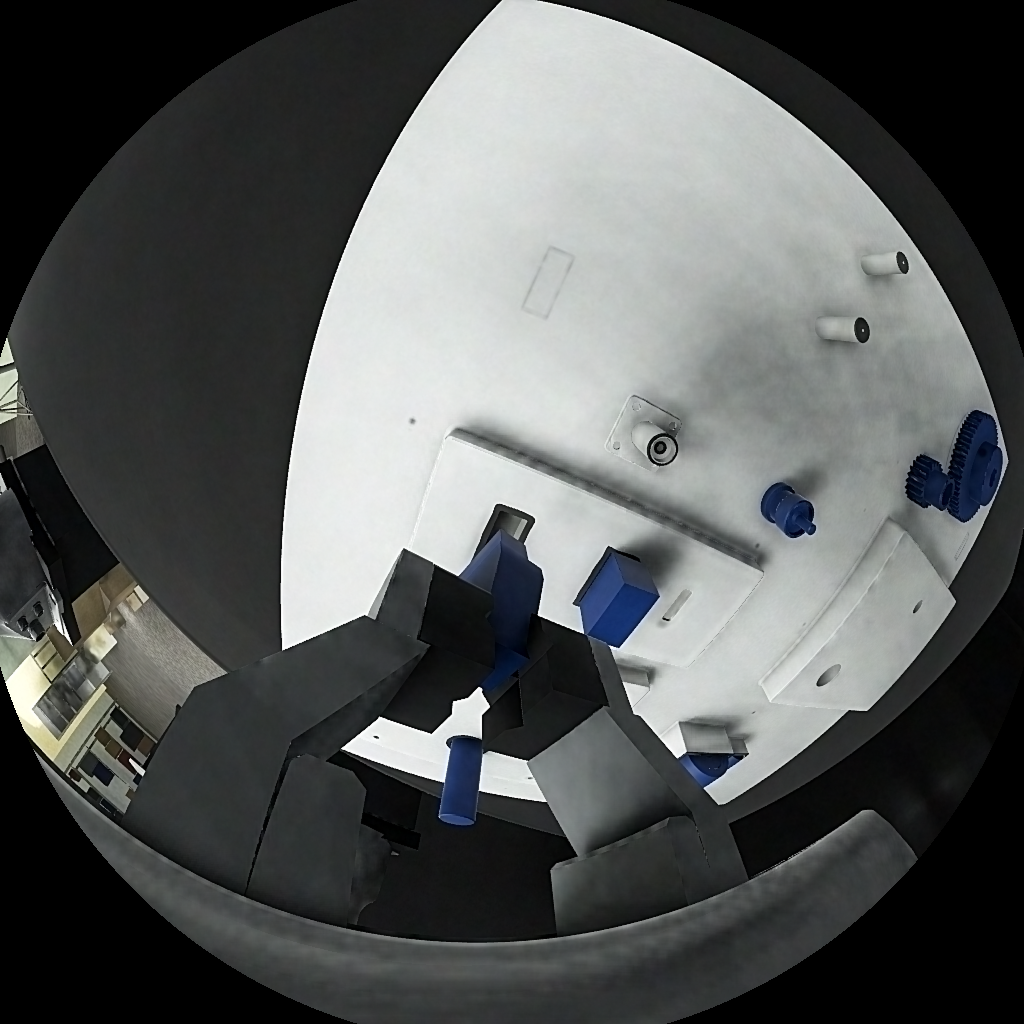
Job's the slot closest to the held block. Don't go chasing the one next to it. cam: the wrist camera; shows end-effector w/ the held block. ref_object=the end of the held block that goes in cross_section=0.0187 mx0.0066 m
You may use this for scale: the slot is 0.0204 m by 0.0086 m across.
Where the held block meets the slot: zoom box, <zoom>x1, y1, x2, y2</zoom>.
<zoom>340, 350, 650, 660</zoom>
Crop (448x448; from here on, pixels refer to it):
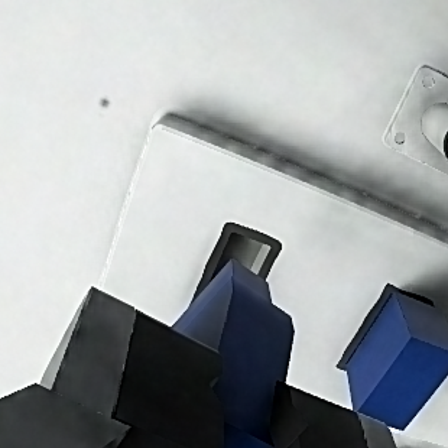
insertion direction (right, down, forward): [0.04, -0.42, 0.90]
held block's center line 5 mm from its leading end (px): (209, 335)
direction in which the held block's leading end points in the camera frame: [-0.06, -0.41, 0.91]

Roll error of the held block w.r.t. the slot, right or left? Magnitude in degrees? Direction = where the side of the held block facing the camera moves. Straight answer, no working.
right, 17 degrees

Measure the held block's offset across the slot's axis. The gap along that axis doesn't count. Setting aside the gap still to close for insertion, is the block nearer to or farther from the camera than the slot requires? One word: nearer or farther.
nearer

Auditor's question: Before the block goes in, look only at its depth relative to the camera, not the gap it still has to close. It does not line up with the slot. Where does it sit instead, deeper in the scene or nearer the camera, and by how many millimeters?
Nearer the camera, 10.5 mm
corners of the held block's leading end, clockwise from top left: (232, 257), (268, 283), (190, 366), (154, 345)

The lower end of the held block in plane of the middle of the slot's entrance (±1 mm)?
no
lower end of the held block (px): (209, 315)
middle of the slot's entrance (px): (232, 280)
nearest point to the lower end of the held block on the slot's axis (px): (219, 373)
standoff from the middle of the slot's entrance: 28.9 mm

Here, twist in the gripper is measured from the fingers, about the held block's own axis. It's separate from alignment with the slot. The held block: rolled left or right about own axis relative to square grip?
right

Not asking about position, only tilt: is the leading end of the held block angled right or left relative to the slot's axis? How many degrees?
left, 6 degrees
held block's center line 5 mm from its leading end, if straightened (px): (205, 335)

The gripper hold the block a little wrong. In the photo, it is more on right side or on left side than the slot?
Left side

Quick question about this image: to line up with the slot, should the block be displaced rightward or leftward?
It should be displaced rightward.
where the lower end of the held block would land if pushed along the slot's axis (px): (226, 231)
